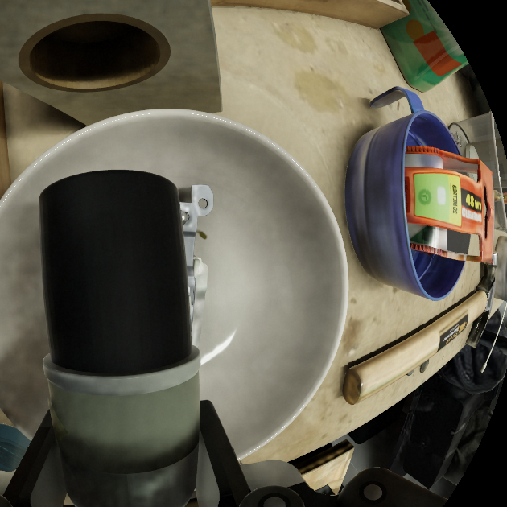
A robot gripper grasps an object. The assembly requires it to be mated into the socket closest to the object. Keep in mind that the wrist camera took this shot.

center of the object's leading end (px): (107, 191)
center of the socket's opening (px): (95, 60)
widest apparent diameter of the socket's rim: 132 px
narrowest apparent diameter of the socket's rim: 67 px
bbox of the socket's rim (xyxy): [28, 20, 160, 88]
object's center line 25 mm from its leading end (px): (116, 294)
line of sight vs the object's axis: 73 degrees
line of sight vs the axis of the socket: 58 degrees
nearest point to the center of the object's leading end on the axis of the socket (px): (108, 191)
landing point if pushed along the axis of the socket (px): (94, 60)
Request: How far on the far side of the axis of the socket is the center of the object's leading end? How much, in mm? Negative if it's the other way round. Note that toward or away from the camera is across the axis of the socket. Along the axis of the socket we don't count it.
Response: 0
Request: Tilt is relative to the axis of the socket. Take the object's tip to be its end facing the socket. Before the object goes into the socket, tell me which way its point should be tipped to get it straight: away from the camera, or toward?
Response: Toward
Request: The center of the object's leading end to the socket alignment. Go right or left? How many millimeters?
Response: 0 mm
